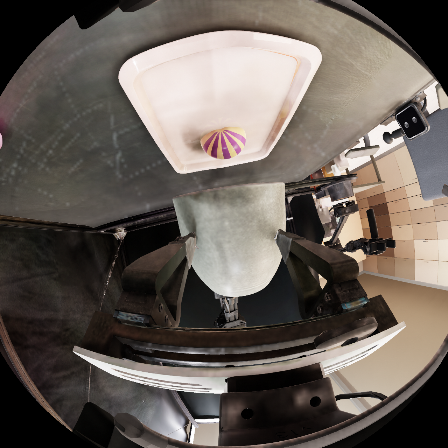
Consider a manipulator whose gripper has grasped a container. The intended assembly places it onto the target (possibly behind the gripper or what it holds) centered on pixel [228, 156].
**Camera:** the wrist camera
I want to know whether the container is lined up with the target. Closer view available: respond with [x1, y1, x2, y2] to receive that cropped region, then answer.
[150, 120, 310, 280]
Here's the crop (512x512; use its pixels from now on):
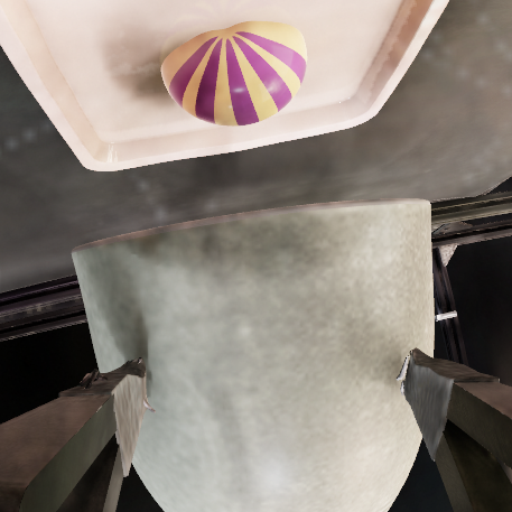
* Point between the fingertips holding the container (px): (277, 369)
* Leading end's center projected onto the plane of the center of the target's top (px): (228, 119)
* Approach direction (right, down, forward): [-0.21, -0.98, 0.07]
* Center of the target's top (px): (249, 118)
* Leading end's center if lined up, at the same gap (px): (274, 218)
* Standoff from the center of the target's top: 40.1 mm
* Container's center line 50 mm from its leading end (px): (270, 360)
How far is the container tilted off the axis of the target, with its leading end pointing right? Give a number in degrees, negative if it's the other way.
+6
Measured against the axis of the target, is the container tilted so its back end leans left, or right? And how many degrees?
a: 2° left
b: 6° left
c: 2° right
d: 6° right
b
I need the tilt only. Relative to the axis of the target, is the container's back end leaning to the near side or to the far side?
Far side
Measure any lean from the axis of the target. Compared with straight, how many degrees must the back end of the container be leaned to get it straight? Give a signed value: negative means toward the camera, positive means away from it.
-12°
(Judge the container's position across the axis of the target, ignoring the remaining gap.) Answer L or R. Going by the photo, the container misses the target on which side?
L
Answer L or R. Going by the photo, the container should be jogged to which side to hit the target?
R
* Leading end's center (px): (251, 220)
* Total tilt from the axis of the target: 13°
